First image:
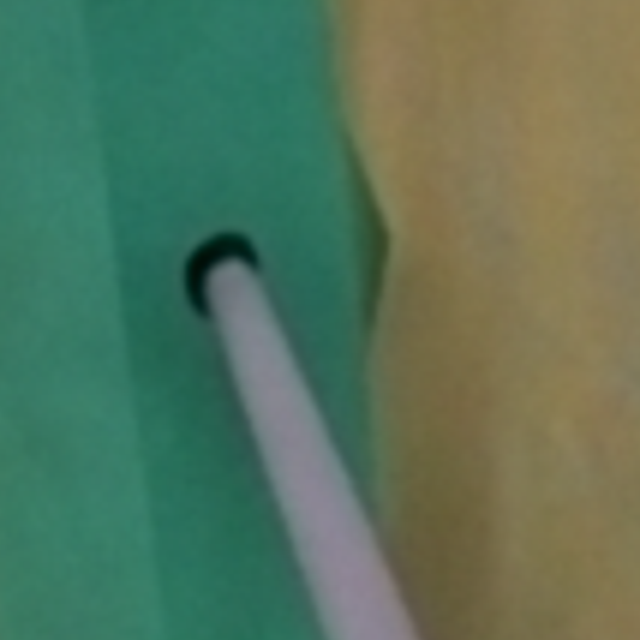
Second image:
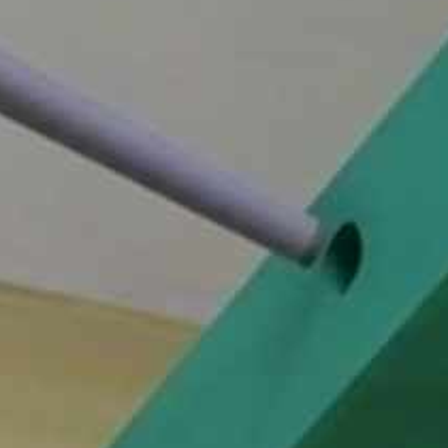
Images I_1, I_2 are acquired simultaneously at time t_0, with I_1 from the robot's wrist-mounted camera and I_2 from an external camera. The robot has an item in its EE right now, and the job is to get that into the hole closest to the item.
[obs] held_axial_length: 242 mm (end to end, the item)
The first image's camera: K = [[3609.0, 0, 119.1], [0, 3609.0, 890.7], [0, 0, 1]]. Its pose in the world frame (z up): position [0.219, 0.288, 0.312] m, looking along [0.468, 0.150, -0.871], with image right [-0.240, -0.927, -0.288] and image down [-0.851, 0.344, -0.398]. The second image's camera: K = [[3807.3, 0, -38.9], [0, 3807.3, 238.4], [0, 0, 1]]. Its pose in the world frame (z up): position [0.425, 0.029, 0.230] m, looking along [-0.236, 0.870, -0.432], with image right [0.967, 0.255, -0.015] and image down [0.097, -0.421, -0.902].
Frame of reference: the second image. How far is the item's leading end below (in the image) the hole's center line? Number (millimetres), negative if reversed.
-1
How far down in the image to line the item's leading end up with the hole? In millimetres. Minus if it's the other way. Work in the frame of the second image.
+1
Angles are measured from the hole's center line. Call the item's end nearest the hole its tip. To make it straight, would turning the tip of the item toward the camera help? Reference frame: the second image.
No
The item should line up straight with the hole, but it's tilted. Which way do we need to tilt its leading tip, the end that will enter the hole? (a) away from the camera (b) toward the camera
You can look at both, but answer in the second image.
a
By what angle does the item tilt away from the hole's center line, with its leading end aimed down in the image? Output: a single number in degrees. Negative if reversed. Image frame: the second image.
+12
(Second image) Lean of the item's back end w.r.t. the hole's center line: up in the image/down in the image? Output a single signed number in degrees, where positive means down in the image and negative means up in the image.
-12
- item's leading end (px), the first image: (229, 282)
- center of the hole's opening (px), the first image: (221, 275)
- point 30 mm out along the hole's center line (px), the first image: (446, 389)
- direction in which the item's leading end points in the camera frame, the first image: [-0.14, -0.56, 0.82]
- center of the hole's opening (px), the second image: (341, 261)
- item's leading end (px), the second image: (319, 248)
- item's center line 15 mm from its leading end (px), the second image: (156, 163)
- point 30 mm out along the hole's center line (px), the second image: (9, 170)
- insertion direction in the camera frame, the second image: [0.90, 0.24, 0.35]
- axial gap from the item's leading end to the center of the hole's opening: 2 mm
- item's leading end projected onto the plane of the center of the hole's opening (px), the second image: (341, 254)
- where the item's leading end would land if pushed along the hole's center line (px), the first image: (215, 275)
